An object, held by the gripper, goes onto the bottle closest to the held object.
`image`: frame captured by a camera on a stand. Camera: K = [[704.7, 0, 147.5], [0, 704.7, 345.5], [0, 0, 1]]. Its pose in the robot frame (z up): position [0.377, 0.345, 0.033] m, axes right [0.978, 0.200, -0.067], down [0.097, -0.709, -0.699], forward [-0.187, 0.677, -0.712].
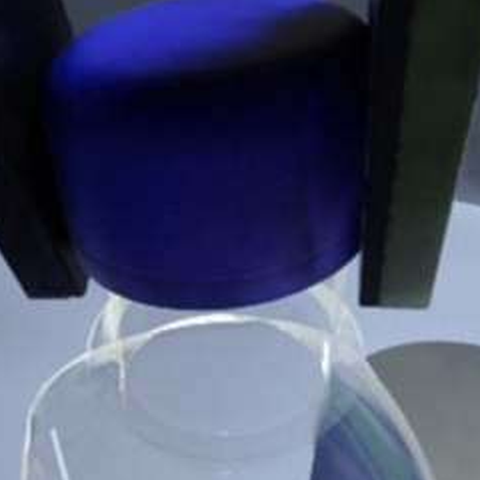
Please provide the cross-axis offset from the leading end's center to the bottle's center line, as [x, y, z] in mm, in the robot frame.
[0.8, -1.5, 0.0]
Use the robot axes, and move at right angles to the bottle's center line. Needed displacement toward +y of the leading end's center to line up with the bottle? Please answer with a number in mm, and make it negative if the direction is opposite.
-1
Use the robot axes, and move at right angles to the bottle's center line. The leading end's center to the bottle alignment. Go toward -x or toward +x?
+x
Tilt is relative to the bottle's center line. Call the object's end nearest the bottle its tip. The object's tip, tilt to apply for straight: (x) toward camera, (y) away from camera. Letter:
y
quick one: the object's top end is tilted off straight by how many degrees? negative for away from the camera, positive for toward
-4.3°
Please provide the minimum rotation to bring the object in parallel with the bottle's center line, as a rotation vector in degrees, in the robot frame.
[4, 6, 0]
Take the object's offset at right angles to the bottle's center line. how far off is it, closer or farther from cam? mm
farther, 2 mm
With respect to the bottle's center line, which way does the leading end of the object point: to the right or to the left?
Right
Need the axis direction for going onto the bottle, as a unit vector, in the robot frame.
[0.00, 0.00, -1.00]
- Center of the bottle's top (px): [223, 331]
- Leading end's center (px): [219, 222]
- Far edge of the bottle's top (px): [224, 252]
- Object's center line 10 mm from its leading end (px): [210, 132]
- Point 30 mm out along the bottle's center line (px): [227, 87]
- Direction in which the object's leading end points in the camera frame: [0.15, 0.75, 0.65]
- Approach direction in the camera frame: [0.07, 0.70, 0.71]
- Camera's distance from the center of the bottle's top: 8.4 cm
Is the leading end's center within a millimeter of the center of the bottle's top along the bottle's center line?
No
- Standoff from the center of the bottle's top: 15 mm
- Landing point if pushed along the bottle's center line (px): [218, 322]
